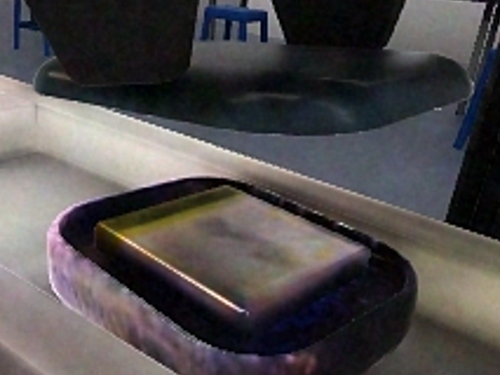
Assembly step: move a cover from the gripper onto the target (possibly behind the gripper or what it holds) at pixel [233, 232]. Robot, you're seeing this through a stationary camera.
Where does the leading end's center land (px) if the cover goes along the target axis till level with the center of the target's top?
x=234, y=232
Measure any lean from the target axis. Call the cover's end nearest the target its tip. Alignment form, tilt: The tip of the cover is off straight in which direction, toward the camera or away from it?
The tip is off straight by 4° toward the camera.
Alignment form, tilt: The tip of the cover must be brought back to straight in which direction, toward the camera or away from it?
The tip must be brought back 4° away from the camera.
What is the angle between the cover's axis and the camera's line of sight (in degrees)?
82°
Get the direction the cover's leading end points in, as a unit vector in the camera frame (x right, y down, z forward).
[0.00, 0.90, 0.44]
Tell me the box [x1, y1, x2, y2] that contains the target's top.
[89, 179, 376, 315]
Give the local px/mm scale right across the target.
7.2
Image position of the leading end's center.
x=248, y=89
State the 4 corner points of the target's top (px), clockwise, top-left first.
x=89, y=219, x=226, y=179, x=376, y=244, x=245, y=315
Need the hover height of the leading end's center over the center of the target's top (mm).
19.4 mm
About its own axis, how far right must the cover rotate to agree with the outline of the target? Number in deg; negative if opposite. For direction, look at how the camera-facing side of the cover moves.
-3
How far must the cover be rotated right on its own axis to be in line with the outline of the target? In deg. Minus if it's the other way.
-3
